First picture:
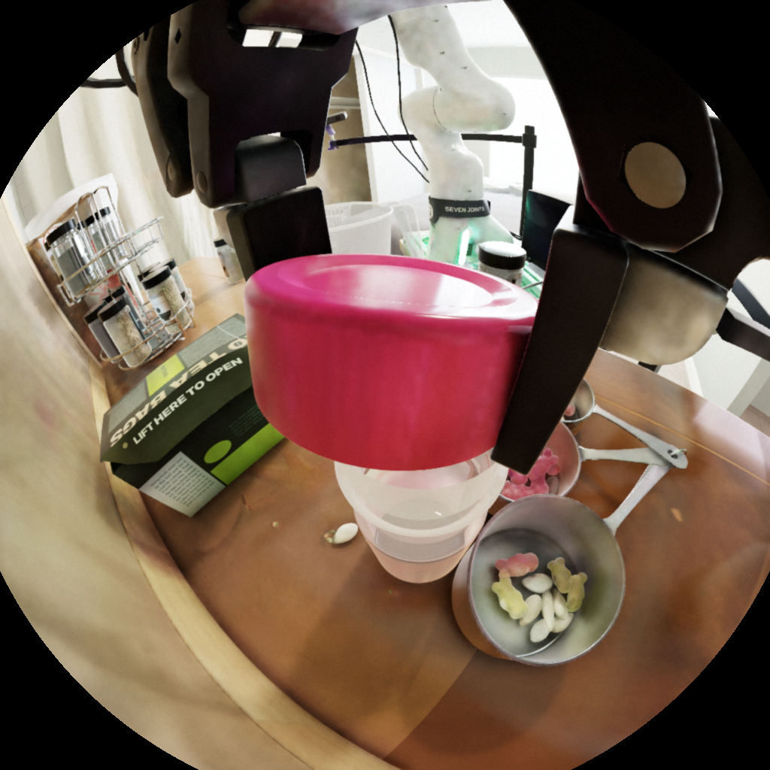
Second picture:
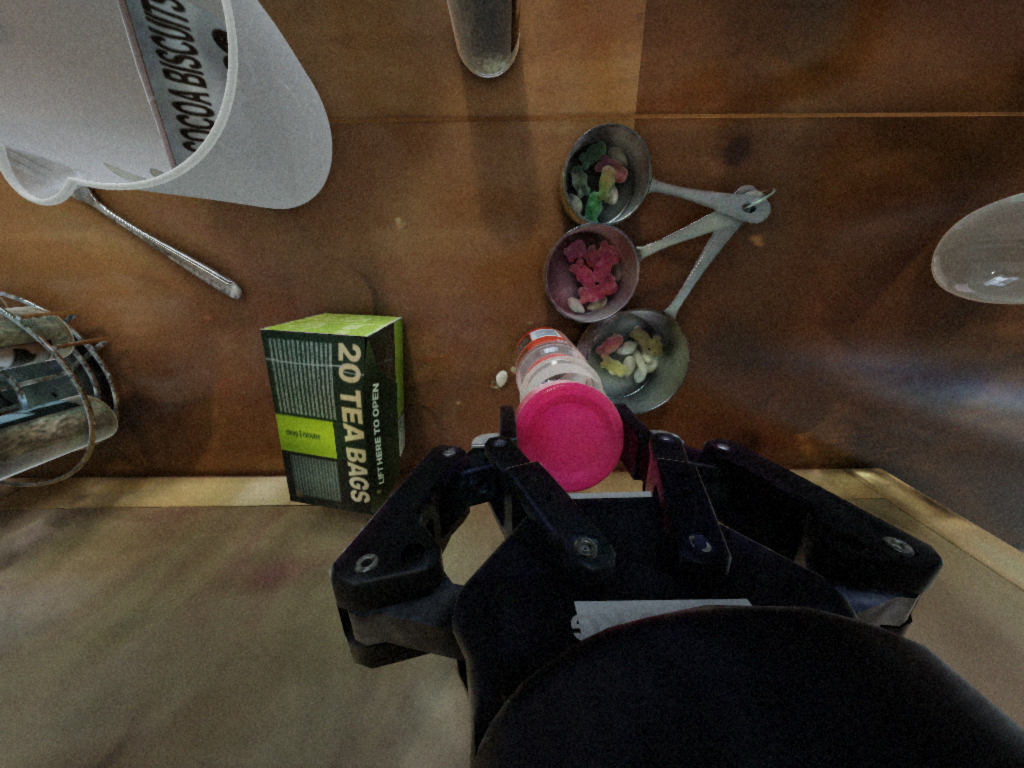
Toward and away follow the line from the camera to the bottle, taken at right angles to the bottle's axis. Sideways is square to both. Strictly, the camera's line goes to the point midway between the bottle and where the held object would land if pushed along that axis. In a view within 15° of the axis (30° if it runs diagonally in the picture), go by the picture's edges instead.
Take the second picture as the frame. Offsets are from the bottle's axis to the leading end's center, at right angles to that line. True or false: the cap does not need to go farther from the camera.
True
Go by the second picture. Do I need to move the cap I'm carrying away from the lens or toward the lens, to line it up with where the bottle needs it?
I need to move it toward the lens.
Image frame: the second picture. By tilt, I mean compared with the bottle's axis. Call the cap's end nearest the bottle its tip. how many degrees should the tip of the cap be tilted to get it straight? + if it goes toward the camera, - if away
+15°
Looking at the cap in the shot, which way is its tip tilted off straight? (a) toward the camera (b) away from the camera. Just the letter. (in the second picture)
b
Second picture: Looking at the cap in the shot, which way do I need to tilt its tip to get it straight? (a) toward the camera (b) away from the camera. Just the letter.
a
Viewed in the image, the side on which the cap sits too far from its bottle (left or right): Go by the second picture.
Left
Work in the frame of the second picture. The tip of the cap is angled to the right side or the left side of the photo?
It is angled to the left side.
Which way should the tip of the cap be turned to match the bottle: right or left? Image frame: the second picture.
Right
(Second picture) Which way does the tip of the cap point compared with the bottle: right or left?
Left
